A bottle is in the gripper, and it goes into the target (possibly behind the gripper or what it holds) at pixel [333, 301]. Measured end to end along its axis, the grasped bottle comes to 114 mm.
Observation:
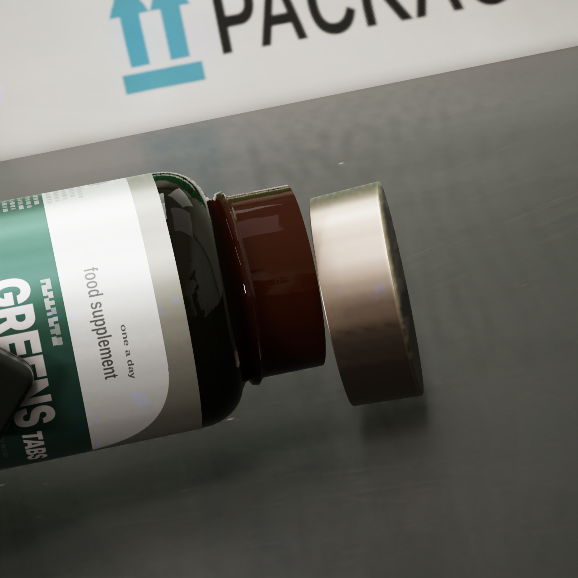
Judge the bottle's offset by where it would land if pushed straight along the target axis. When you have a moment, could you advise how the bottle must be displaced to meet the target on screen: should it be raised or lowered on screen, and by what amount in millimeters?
Lowered, 7.9 mm
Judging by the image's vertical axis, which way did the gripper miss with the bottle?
Up
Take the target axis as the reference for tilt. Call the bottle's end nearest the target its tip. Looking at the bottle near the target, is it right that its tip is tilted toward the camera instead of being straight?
No
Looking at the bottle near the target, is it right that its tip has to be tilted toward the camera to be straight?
Yes
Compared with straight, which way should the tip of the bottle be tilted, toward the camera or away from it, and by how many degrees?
Toward the camera, 13°
